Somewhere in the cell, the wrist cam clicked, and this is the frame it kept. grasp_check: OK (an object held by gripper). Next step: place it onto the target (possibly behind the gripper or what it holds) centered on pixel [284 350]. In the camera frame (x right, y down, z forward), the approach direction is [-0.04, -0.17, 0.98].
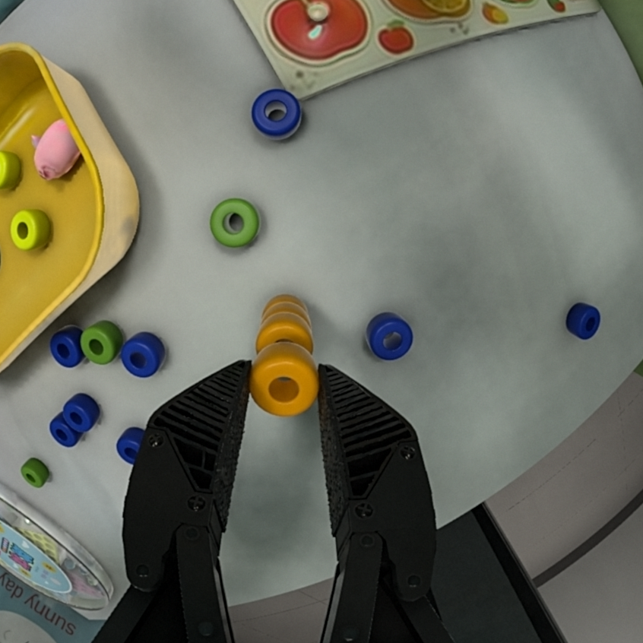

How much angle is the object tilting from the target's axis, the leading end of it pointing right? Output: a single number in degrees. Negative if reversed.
0
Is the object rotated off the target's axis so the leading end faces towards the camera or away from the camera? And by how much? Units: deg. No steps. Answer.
0°
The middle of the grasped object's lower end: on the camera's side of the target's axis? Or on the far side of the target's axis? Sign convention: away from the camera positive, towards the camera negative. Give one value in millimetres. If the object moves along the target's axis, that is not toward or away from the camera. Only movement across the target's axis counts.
2.5
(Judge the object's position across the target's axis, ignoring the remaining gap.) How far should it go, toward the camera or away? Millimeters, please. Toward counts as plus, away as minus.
+2.5 mm
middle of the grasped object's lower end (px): (284, 368)
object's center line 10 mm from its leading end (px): (284, 379)
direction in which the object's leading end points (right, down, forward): [-0.05, -0.16, 0.99]
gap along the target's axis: 14.1 mm
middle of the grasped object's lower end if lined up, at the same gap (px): (283, 363)
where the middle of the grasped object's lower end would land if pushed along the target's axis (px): (285, 355)
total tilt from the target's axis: 1°
